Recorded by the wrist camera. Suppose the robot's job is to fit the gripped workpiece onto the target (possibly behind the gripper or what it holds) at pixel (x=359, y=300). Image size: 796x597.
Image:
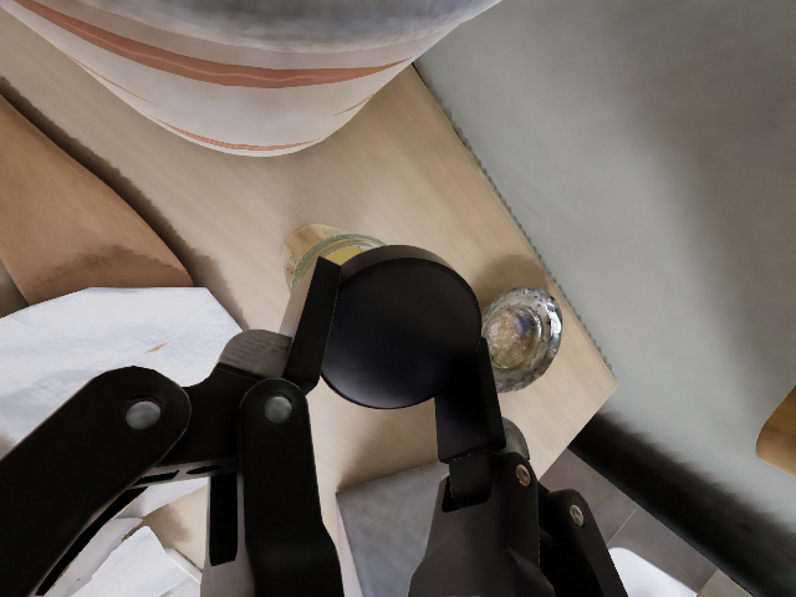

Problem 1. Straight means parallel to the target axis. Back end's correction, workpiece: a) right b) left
a
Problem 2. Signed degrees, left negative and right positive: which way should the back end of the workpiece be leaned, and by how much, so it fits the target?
+8.8°
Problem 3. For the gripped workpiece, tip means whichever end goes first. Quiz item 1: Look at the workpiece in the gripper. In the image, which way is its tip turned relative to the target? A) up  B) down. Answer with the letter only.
A
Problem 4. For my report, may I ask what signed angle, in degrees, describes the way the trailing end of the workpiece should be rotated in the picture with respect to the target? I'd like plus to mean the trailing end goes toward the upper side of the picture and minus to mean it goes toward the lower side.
+8.6°
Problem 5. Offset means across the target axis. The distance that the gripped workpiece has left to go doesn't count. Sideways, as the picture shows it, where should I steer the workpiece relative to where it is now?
Further left
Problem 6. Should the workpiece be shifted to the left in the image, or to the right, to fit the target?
It should be shifted to the left.
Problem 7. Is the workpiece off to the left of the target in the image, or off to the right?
It's off to the right.
